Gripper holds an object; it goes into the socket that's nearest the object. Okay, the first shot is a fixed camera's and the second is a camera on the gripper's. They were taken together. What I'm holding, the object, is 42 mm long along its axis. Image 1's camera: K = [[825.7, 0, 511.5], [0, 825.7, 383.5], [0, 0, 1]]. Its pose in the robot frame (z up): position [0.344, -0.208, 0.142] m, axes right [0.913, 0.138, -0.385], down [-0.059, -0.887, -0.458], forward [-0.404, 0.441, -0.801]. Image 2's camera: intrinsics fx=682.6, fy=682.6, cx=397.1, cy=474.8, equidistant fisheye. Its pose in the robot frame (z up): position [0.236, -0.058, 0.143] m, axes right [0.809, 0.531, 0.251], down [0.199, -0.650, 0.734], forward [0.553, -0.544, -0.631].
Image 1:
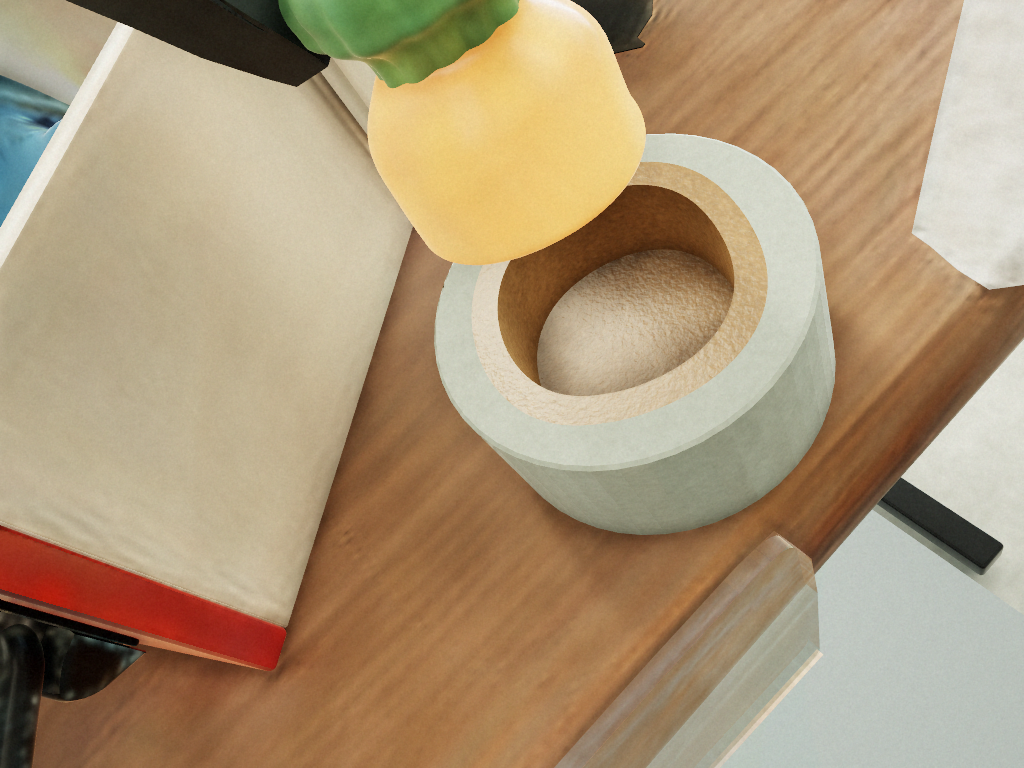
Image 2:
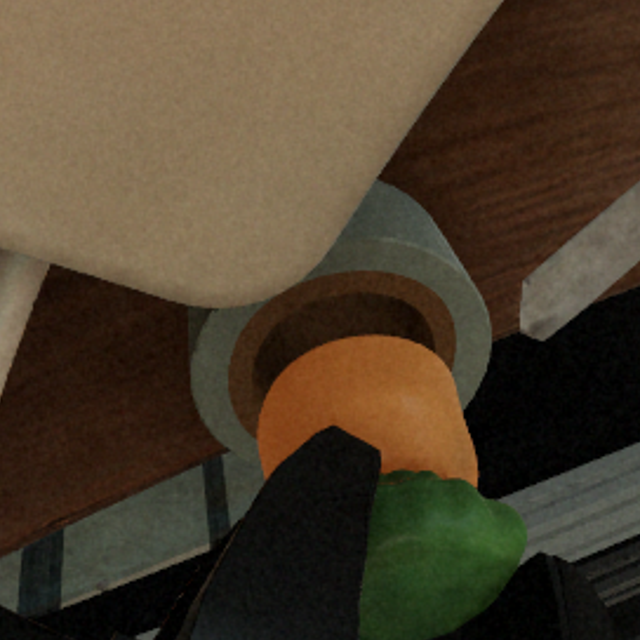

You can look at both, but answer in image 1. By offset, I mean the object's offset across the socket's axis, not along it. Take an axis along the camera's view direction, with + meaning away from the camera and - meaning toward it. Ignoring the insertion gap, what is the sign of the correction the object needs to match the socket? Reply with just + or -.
-
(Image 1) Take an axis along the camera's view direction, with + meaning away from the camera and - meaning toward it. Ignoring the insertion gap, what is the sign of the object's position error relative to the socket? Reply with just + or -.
+
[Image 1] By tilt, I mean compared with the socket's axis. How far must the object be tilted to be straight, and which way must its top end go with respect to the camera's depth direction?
9 degrees, top end toward the camera
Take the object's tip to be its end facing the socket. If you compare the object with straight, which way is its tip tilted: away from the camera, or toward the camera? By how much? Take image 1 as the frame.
Toward the camera, 9 degrees
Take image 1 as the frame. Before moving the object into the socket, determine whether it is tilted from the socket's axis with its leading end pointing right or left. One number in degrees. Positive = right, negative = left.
2
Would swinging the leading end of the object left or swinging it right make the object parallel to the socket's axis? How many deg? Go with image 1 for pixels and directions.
2° left
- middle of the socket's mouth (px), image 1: [609, 284]
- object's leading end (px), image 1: [530, 171]
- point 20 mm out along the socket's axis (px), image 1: [571, 210]
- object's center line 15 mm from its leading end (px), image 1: [483, 91]
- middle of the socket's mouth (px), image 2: [346, 374]
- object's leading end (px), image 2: [360, 426]
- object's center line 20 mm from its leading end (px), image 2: [384, 496]
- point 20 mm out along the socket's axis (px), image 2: [366, 438]
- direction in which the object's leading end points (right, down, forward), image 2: [-0.23, -0.62, 0.75]
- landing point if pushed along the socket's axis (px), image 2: [336, 347]
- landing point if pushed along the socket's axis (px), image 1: [580, 262]
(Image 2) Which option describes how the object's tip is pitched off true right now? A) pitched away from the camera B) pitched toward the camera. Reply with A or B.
A
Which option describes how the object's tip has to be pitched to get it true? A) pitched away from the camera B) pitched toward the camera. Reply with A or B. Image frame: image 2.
B
